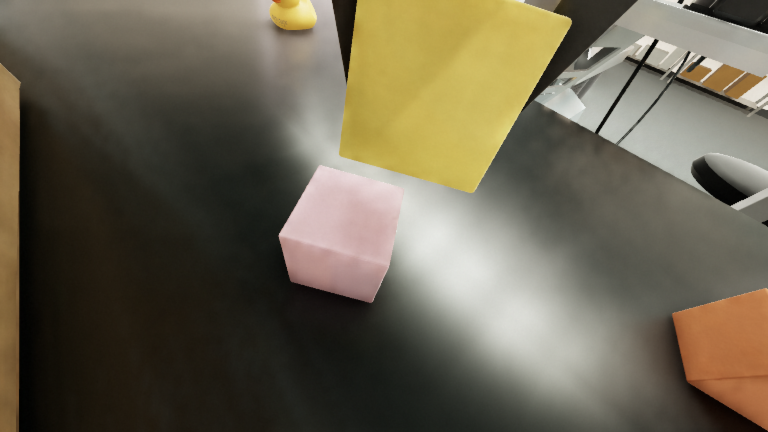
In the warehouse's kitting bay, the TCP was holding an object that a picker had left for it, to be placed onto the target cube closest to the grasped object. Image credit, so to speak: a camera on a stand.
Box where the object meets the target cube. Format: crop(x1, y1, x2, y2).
crop(230, 0, 630, 400)
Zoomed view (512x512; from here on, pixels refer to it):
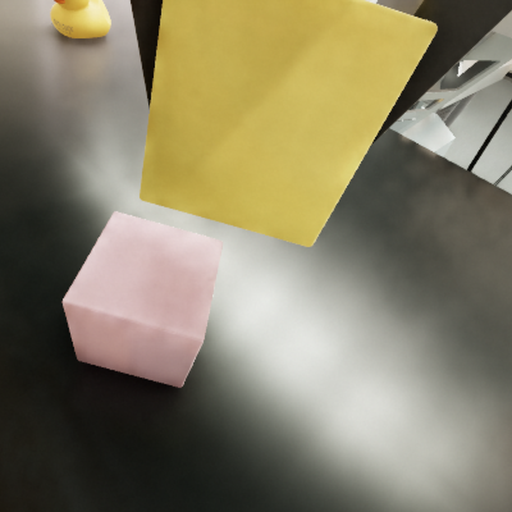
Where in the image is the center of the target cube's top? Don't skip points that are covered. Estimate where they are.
(153, 266)
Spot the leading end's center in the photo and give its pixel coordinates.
(230, 189)
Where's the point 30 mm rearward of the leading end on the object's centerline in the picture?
(281, 32)
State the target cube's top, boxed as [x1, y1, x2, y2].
[58, 209, 224, 341]
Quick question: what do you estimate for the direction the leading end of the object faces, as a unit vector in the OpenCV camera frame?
[-0.23, 0.74, 0.64]
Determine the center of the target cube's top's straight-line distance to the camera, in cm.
8.4 cm
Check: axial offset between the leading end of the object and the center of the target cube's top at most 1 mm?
no
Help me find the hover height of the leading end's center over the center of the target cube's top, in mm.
22 mm
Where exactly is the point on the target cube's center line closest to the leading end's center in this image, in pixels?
(161, 200)
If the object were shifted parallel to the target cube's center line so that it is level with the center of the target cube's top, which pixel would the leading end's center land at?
(209, 252)
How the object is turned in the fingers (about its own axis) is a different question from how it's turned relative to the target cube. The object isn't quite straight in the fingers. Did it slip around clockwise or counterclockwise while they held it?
It slipped around counterclockwise, 2 degrees.
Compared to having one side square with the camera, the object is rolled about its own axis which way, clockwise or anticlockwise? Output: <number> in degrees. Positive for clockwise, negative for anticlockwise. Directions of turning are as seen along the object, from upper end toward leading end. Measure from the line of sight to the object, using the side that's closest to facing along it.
-5
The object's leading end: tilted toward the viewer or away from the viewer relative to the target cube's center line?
toward
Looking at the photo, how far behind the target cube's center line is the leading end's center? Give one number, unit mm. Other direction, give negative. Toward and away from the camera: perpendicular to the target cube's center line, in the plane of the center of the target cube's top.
10
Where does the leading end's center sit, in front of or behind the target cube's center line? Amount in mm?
behind, 10 mm
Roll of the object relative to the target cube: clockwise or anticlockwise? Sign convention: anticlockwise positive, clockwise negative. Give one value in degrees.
1
